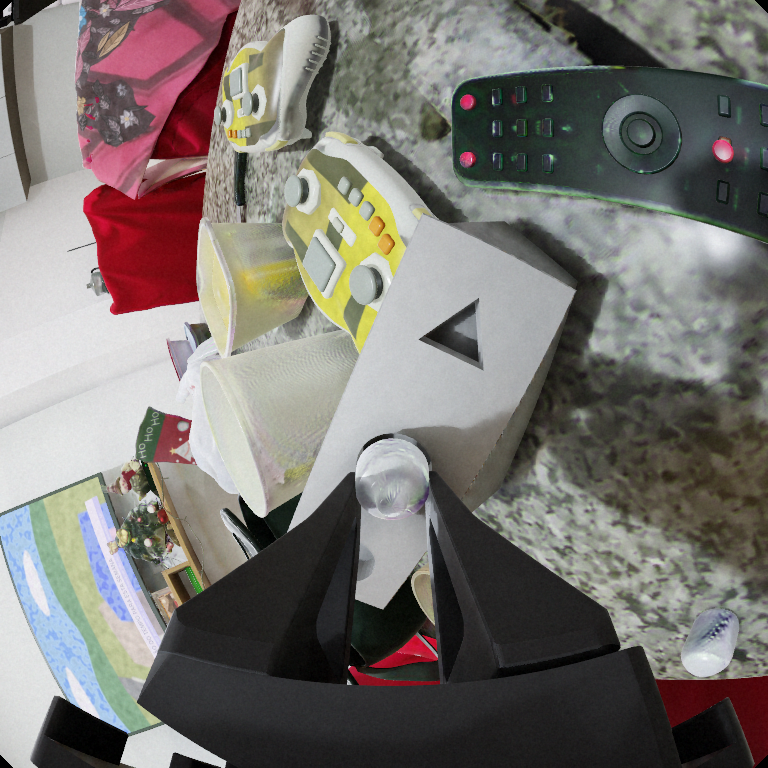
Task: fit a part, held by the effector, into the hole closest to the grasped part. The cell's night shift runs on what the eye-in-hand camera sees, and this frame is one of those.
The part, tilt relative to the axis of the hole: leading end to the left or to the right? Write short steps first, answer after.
Leading end at (392, 469)
20 mm back along its center line: (391, 504)
If it were straight, that would be at (384, 504)
The difference has a component of 7.2 px to the right
At about 3.7 px/mm, that's 7.2 / 3.7 = 1.9 mm
Its rear end leans asin(1.9 / 20) = 5° that way, so its leading end points to the left
=> left
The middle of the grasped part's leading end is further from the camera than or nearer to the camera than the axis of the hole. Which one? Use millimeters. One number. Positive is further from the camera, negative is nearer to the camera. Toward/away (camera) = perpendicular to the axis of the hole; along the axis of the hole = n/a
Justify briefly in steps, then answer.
Leading end at (392, 469), hole at (393, 468)
Gap along the axis ≈ 6.0 mm
Pushed straight in, it lands at (394, 461)
Its miss has a component of 7.1 px nearer to the camera
Scale that way ≈ 2.61 px/mm
Offset = 7.1 / 2.61 = 2.7 mm
=> -2.7
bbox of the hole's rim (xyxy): [356, 433, 431, 499]
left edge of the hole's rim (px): (356, 459)
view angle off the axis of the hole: 29°
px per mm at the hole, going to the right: 3.0
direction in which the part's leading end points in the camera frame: [0.03, -0.26, 0.96]
